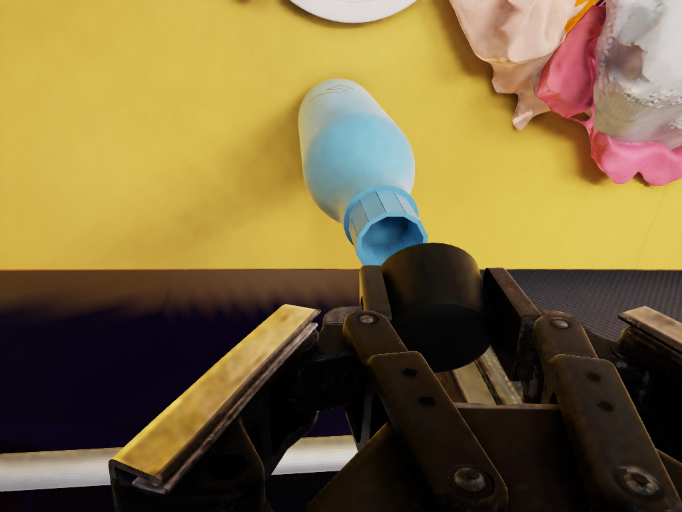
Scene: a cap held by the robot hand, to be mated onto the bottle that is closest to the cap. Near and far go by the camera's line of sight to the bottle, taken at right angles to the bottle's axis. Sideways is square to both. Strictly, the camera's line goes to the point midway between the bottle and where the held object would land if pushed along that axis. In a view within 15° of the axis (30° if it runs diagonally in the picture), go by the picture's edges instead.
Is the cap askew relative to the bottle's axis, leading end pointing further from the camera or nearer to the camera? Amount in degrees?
10 degrees nearer
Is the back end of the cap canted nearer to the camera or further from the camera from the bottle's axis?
Further
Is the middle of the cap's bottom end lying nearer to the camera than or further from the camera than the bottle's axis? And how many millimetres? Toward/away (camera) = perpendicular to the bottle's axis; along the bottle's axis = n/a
2.9 mm nearer
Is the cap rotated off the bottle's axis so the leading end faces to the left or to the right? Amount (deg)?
12 degrees right
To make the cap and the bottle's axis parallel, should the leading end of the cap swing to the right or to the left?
Left
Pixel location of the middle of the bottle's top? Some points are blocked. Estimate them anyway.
x=392, y=245
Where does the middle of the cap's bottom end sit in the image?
x=426, y=281
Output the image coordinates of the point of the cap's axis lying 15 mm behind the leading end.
x=432, y=313
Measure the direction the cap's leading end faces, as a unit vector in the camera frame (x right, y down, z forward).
[0.01, -0.68, 0.73]
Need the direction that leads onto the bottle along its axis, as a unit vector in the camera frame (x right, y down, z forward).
[-0.12, -0.48, 0.87]
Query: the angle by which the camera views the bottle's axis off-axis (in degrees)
30
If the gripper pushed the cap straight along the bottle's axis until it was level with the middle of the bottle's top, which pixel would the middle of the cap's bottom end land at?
x=402, y=234
